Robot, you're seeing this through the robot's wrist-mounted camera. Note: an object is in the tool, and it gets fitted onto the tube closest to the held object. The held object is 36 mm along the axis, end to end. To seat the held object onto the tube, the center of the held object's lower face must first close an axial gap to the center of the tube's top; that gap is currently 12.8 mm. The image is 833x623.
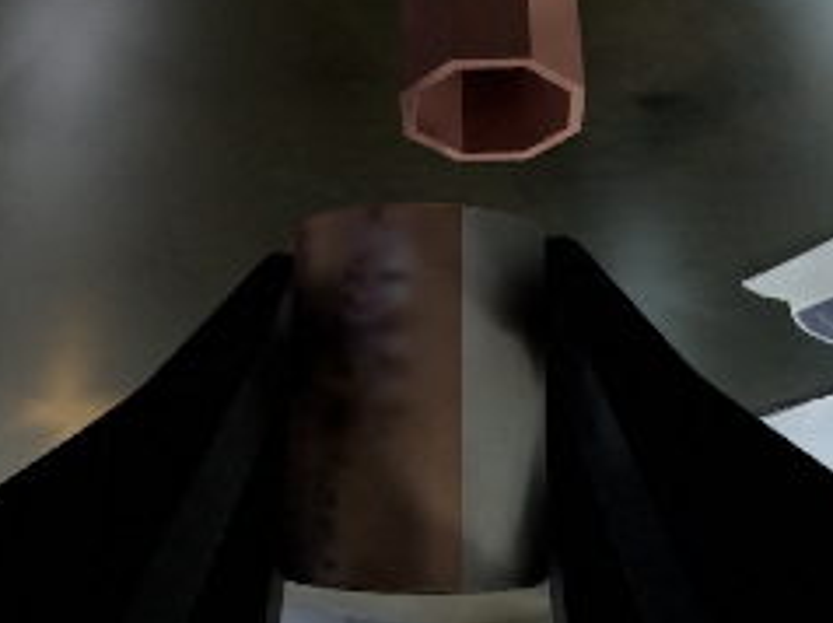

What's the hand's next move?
Tilt the object's rear end 14.5 degrees toward the camera, pivoting on its leading end. Shift the object 8 mm right and 3 mm toward the camera. Then guide it straight on.
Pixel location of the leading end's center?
[419, 232]
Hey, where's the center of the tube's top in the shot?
[492, 113]
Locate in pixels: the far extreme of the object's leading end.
[424, 257]
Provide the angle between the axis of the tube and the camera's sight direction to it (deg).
56.7 degrees
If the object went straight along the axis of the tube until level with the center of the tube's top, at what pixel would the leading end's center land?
[421, 128]
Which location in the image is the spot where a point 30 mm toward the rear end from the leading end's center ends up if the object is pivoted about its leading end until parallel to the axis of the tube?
[416, 519]
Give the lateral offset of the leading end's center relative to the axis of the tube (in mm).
8 mm
